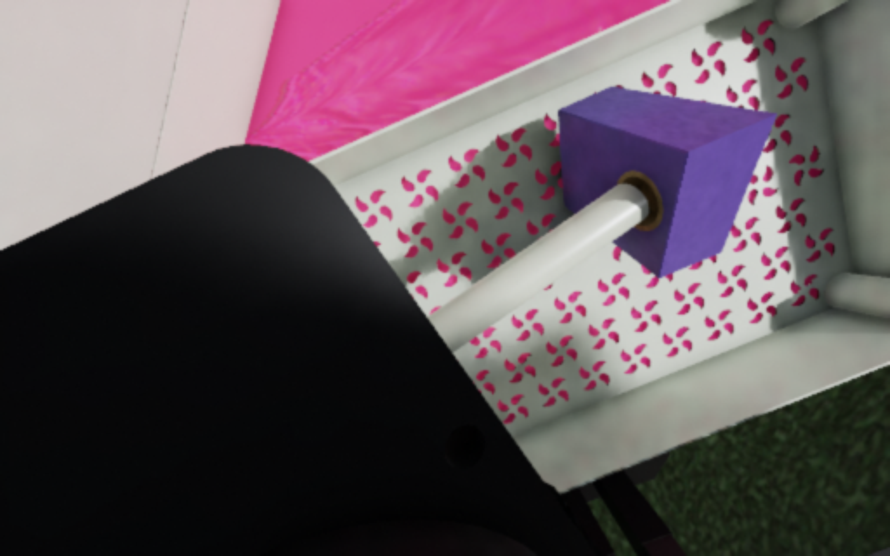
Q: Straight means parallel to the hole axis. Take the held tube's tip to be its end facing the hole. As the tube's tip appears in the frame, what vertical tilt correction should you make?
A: Tip tilted down
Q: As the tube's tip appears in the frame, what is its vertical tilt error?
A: Tip tilted up
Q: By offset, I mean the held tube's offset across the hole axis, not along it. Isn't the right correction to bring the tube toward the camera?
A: No
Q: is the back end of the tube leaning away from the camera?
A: no
